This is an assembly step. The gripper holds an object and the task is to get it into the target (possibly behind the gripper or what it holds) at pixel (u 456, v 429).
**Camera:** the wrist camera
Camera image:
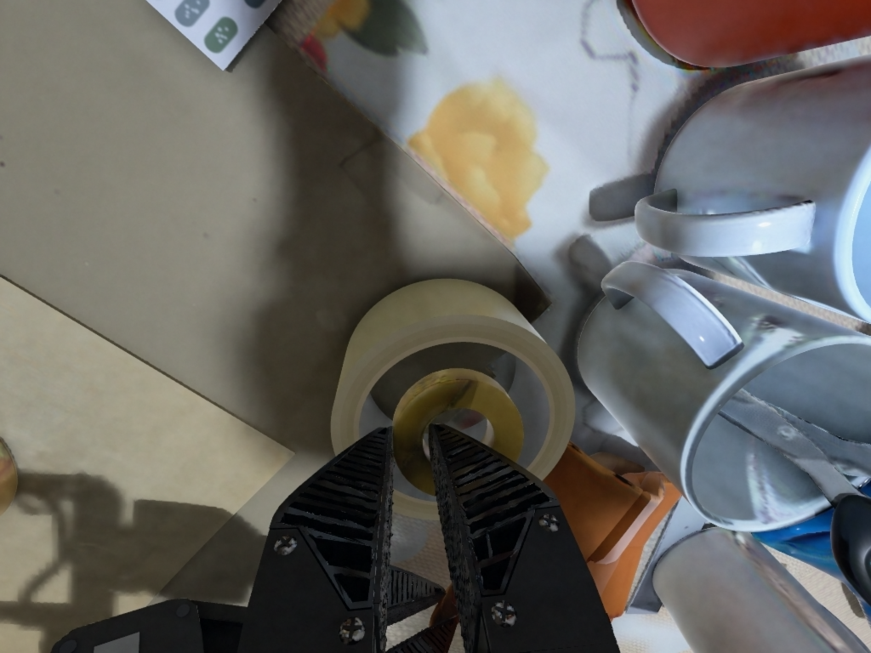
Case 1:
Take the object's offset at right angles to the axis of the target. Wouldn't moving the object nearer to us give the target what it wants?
No

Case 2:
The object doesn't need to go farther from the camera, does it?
Yes, it does.

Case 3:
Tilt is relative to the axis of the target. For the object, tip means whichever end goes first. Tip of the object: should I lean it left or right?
Right.

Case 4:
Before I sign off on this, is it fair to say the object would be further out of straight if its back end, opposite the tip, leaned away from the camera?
No

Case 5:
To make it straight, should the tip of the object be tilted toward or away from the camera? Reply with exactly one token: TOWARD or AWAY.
TOWARD
